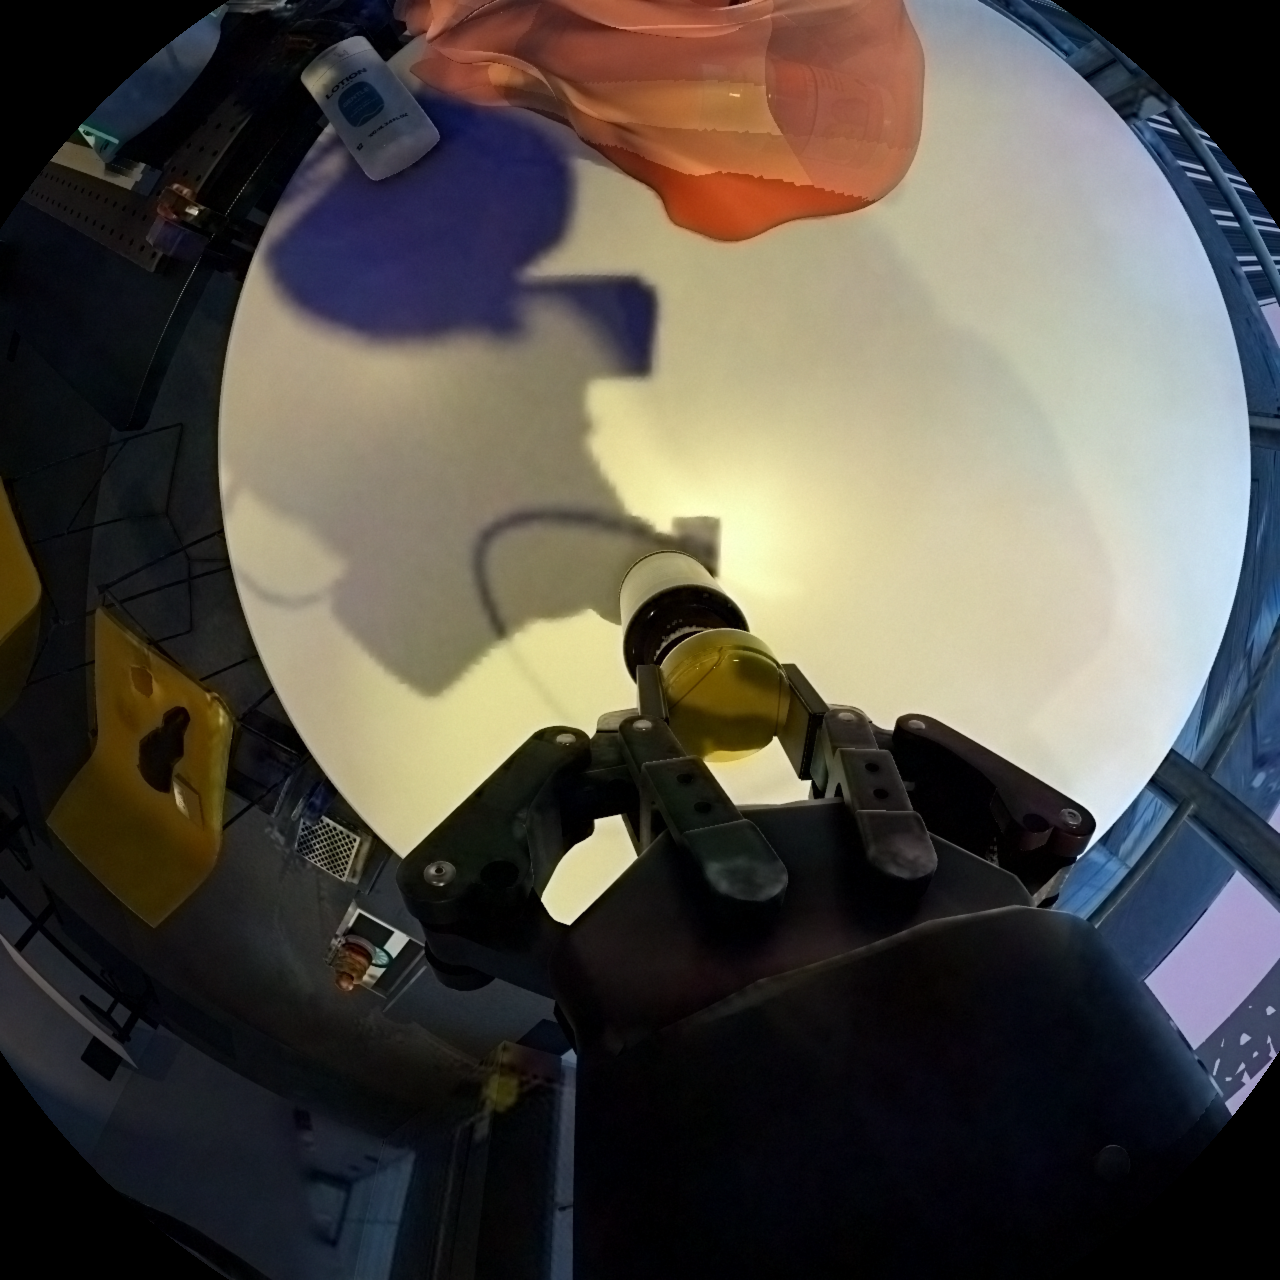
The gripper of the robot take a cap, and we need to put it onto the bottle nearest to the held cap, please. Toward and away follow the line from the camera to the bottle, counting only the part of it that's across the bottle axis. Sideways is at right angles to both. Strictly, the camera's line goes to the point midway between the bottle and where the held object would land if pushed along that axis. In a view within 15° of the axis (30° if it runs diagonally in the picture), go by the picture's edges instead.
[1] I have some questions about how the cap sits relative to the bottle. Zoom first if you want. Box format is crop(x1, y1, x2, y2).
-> crop(600, 550, 810, 760)
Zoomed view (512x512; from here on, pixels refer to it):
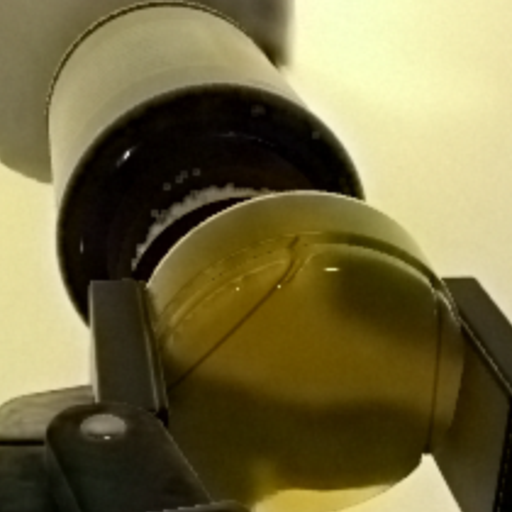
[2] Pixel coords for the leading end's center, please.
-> [289, 327]
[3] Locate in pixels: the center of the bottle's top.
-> [243, 309]
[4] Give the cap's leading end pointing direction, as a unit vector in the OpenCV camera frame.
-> [-0.05, -0.49, 0.87]
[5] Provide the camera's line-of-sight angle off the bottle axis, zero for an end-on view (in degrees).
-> 26°
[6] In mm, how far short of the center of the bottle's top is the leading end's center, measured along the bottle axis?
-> 11 mm
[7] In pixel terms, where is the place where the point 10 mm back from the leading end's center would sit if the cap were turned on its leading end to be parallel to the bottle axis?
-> [304, 361]
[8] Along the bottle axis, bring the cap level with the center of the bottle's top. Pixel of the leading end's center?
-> [274, 294]
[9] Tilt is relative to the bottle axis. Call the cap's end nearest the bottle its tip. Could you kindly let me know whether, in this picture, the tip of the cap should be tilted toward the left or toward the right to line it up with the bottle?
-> The tip should be tilted toward the left.
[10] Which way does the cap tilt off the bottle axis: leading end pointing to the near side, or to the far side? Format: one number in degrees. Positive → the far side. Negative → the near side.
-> -9
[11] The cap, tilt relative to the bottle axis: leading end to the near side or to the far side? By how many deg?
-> Near side, 9°
